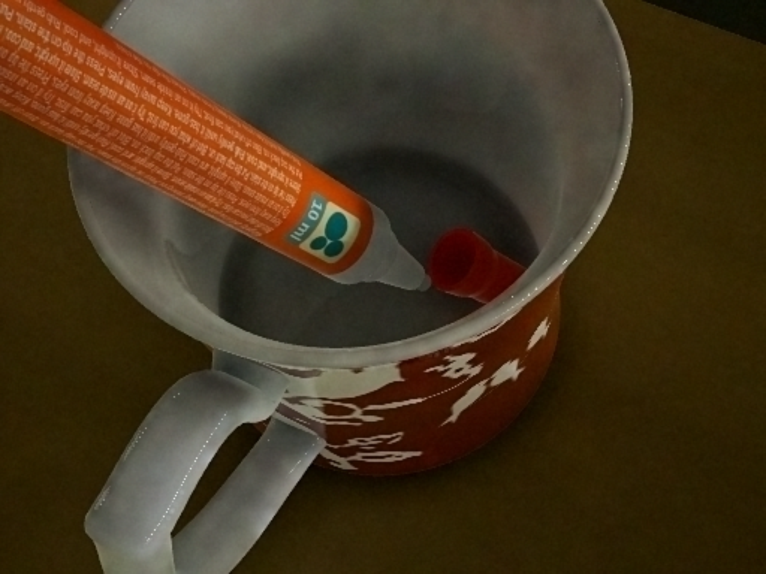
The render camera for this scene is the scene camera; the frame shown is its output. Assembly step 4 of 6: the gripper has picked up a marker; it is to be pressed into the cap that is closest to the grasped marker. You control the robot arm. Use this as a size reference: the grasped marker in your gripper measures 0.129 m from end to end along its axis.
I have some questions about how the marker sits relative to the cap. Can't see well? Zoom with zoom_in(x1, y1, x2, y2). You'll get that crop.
zoom_in(300, 220, 490, 410)
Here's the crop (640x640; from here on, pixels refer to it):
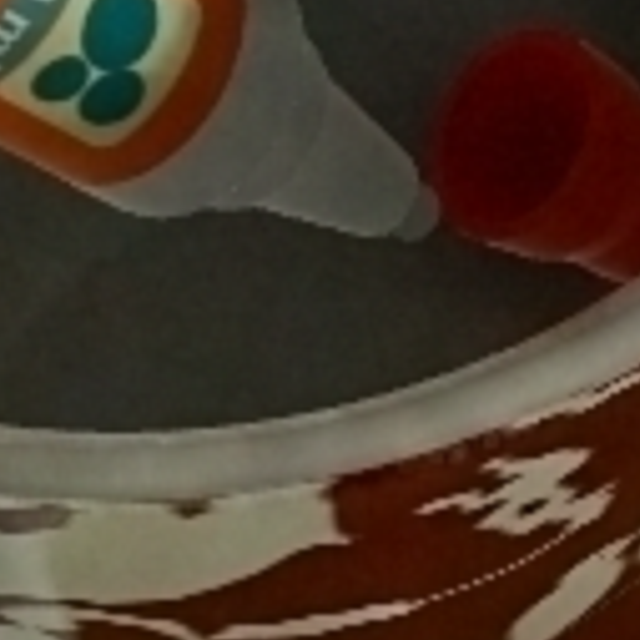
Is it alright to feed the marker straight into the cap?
No. Tilt the marker's tail end 4° toward the bottom of the picture and 8° away from the viewer, pivoting on its leading end. Move the marker 7.6 mm toward the top of the picture and 4.4 mm away from the viewer. Then push it straight in.
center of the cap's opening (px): (513, 133)
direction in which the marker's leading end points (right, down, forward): [0.58, 0.31, 0.75]
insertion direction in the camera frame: [0.70, 0.29, 0.65]
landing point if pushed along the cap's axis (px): (508, 255)
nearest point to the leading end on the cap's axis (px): (429, 92)
